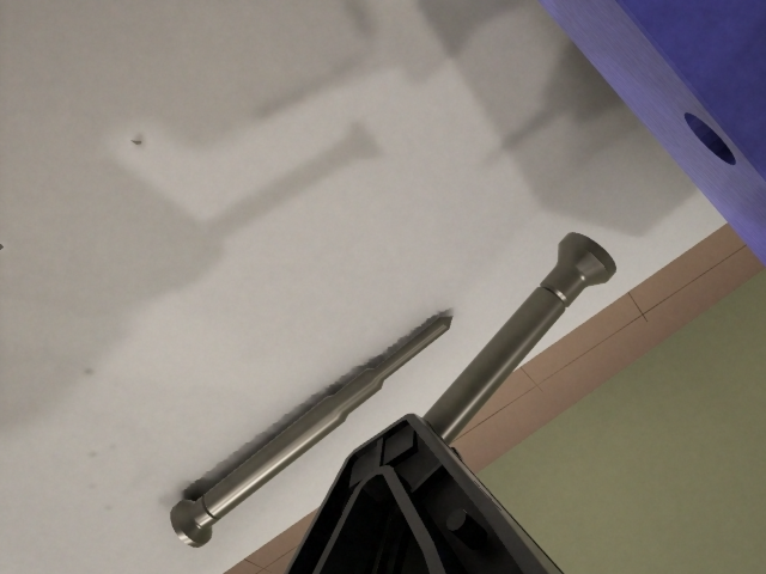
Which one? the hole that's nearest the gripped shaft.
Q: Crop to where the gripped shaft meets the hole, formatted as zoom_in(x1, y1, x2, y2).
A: zoom_in(296, 0, 766, 470)
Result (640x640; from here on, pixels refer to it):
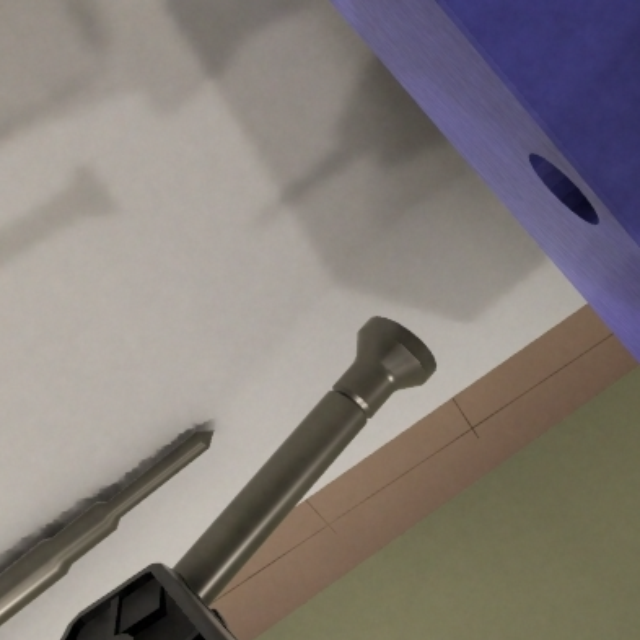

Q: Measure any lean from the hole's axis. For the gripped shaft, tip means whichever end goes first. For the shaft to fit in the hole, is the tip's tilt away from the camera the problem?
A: Yes

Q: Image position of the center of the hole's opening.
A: [563, 189]

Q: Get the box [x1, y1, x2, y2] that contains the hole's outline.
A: [528, 153, 599, 225]

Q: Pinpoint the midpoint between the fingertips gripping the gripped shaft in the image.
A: [151, 625]

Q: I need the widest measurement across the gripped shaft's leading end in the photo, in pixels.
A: 84 px

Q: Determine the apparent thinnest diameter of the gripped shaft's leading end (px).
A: 33 px

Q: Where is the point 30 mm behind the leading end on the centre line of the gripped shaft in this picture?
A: [244, 525]

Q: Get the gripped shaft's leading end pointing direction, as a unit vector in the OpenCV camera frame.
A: [0.67, -0.72, 0.16]

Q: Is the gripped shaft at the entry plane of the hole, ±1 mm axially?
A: No

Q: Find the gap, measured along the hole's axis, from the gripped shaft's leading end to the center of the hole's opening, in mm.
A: 25 mm

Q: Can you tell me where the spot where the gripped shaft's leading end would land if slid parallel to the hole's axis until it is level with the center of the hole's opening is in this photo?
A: [578, 196]

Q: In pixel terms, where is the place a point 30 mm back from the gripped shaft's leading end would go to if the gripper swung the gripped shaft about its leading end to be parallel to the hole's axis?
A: [222, 493]
